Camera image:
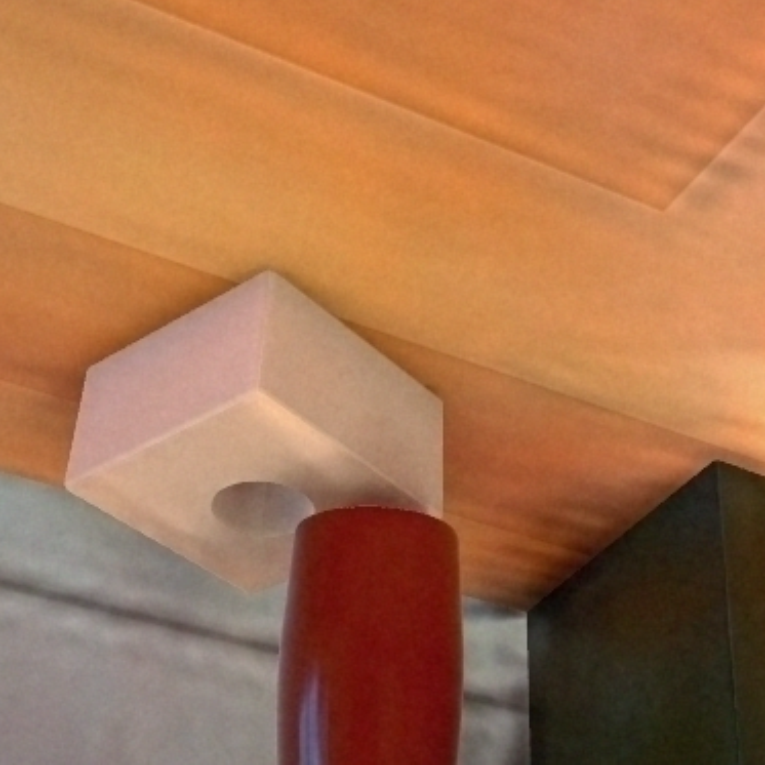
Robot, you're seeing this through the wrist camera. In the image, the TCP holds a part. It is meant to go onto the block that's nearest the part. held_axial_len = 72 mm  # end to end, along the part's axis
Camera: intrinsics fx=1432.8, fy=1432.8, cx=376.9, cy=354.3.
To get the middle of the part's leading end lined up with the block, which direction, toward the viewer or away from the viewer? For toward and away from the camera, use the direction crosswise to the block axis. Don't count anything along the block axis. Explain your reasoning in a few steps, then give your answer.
Leading end at (376, 533), block at (254, 506)
Gap along the axis ≈ 5.1 mm
Pushed straight on, it lands at (378, 491)
Its miss has a component of 22.7 px toward the viewer
Scale that way ≈ 4.98 px/mm
Offset = 22.7 / 4.98 = 4.6 mm
Answer: Away
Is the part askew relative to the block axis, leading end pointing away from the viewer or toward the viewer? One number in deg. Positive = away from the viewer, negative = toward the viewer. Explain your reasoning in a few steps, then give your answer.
If it were straight, the part would be seen about 59° from end-on
It's seen about 70° from end-on
Its tail end leans 70 - 59 = 11° away from the viewer, so its leading end points toward the viewer
Answer: -11
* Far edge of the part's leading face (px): (371, 560)
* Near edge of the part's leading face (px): (382, 503)
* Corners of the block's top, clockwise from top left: (58, 488), (257, 391), (446, 522), (251, 598)
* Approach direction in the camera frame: [0.04, -0.79, 0.62]
